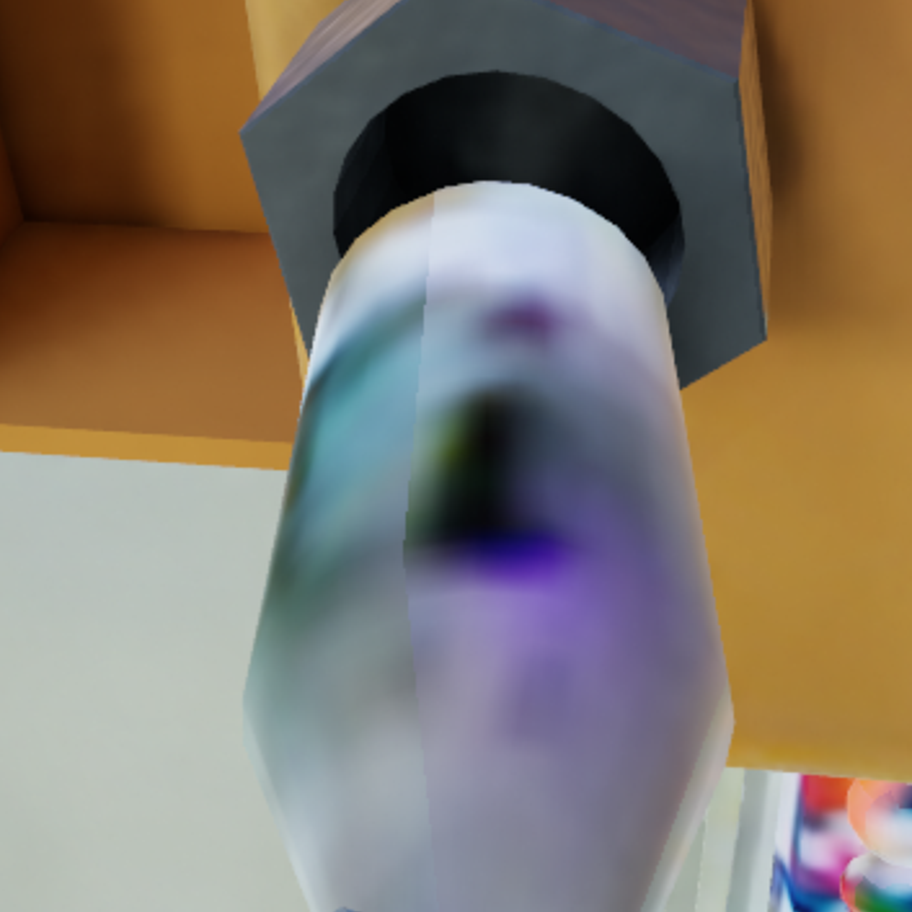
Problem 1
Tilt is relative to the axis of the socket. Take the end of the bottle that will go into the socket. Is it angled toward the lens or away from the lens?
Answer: Away from the lens
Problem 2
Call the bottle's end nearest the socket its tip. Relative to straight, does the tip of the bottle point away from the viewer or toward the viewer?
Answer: away
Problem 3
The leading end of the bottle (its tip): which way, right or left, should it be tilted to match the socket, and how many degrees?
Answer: Right, 9°
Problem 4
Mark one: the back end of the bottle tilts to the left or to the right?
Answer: right
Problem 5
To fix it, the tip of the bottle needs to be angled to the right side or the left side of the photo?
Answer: It needs to be angled to the right side.
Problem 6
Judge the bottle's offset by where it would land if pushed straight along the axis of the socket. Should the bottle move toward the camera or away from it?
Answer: toward
